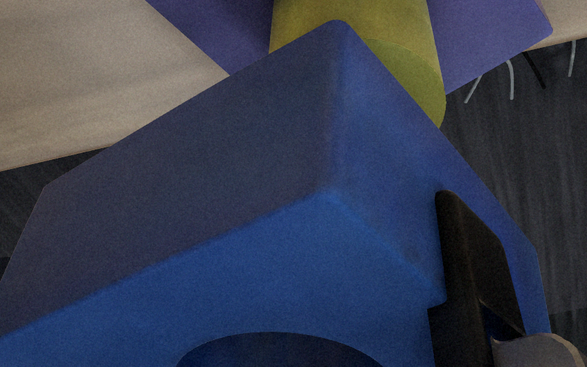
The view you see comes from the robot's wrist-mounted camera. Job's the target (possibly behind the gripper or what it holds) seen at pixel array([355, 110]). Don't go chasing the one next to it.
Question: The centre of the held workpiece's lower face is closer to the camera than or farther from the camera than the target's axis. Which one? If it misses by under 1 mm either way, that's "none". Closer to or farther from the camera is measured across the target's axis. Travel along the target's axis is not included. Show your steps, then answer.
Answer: Leading end at [299, 221], target at [355, 110]
Gap along the axis ≈ 16.0 mm
Pushed straight on, it lands at [299, 166]
Its miss has a component of 53.4 px farther from the camera
Scale that way ≈ 3.29 px/mm
Offset = 53.4 / 3.29 = 16.2 mm
Answer: farther
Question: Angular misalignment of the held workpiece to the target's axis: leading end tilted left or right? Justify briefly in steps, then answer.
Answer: Leading end at [299, 221]
30 mm back along its center line: [286, 350]
If it were straight, that would be at [300, 350]
The difference has a component of 13.4 px left
At about 5.56 px/mm, that's 13.4 / 5.56 = 2.4 mm
Its back end leans asin(2.4 / 30) = 5° that way, so its leading end points right
Answer: right
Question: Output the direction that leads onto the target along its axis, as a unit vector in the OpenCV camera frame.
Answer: [-0.05, -0.70, 0.71]
